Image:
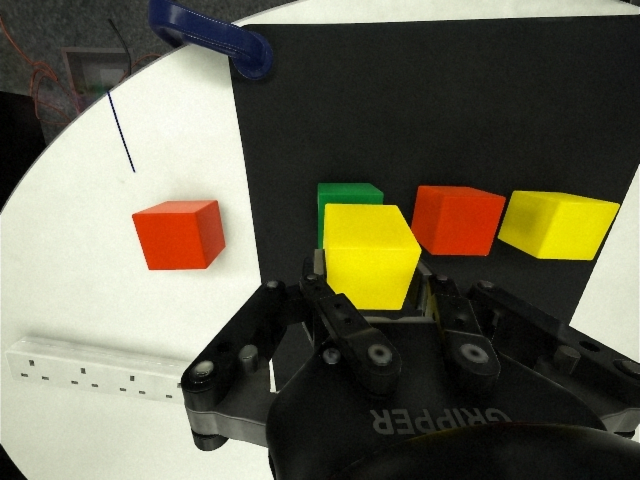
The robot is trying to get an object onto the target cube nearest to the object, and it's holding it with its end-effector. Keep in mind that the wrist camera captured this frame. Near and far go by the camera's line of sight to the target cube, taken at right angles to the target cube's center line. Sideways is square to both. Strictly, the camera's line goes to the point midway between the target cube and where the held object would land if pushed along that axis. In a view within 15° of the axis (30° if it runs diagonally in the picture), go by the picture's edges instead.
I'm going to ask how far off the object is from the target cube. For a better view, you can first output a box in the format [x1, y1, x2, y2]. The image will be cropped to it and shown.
[300, 190, 440, 330]
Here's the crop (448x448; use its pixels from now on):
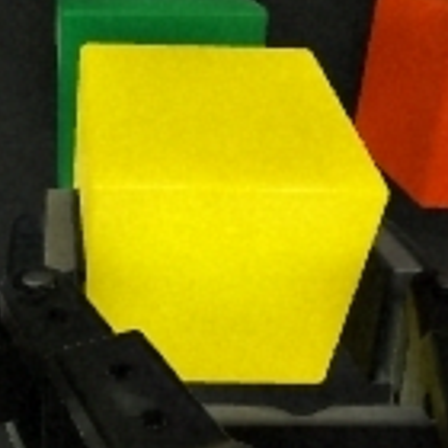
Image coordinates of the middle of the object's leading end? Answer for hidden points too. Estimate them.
(182, 139)
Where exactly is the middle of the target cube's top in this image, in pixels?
(160, 109)
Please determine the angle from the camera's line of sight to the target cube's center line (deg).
19.8
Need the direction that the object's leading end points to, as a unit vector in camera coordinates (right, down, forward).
[-0.01, -0.59, 0.81]
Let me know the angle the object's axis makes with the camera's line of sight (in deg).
35.6
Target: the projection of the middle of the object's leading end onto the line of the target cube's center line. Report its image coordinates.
(168, 128)
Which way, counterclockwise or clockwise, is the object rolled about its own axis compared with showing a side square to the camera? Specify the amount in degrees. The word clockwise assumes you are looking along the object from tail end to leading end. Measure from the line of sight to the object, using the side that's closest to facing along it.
17.8 degrees clockwise
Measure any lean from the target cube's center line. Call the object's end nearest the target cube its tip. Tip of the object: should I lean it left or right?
Left.
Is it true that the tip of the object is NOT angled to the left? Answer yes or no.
yes
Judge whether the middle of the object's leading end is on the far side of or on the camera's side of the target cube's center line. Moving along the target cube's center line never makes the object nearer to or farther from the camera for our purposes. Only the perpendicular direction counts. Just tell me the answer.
Far side
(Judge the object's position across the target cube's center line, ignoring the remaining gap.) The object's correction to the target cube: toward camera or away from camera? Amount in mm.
Toward camera, 4 mm.
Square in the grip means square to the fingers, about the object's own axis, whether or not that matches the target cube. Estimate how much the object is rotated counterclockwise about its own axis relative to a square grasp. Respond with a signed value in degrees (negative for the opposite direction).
-1.2
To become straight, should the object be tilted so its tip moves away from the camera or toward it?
It should be tilted so its tip moves away from the camera.
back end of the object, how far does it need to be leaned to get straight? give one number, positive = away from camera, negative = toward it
-12.7°
